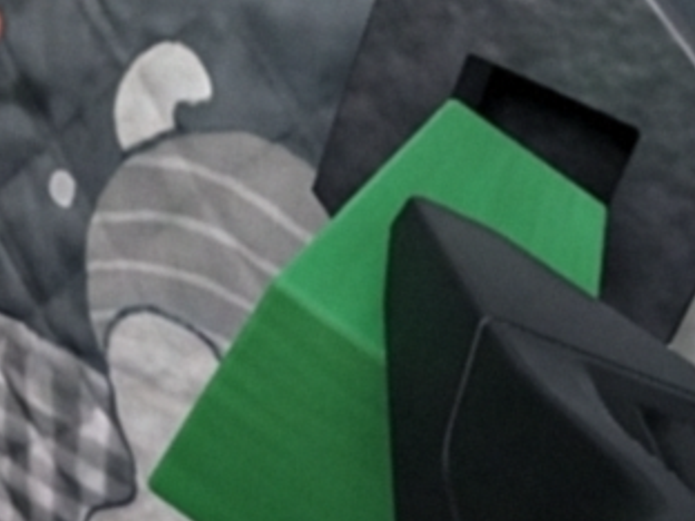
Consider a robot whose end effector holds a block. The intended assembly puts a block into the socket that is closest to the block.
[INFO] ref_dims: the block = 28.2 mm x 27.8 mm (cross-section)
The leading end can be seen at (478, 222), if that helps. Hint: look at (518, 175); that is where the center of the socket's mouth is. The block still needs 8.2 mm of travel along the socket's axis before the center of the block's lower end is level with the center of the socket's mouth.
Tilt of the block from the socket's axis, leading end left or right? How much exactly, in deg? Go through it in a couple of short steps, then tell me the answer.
Leading end at (478, 222)
50 mm back along its center line: (393, 389)
If it were straight, that would be at (314, 342)
The difference has a component of 75.7 px right
At about 9.07 px/mm, that's 75.7 / 9.07 = 8.3 mm
Its back end leans asin(8.3 / 50) = 10° that way, so its leading end points left
Final answer: Left, 10°
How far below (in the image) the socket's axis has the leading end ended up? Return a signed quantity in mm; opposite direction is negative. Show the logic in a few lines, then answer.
Leading end at (478, 222), socket at (518, 175)
Gap along the axis ≈ 8.2 mm
Pushed straight in, it lands at (495, 210)
Its miss has a component of 37.4 px down in the image
Scale that way ≈ 6.17 px/mm
Offset = 37.4 / 6.17 = 6.1 mm
Final answer: 6.1
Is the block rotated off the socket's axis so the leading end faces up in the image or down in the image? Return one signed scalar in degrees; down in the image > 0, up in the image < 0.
-5
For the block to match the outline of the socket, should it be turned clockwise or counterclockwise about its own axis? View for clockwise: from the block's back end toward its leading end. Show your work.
Across its leading end, its midline runs from (402, 168) to (554, 276)
Matched to the socket, that would run from (393, 187) to (564, 258)
So it's rolled about 14° clockwise
Final answer: Counterclockwise
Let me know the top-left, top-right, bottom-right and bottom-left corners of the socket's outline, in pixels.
(468, 51), (642, 130), (567, 296), (406, 214)
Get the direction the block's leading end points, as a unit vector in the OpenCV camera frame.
[0.20, -0.27, 0.94]
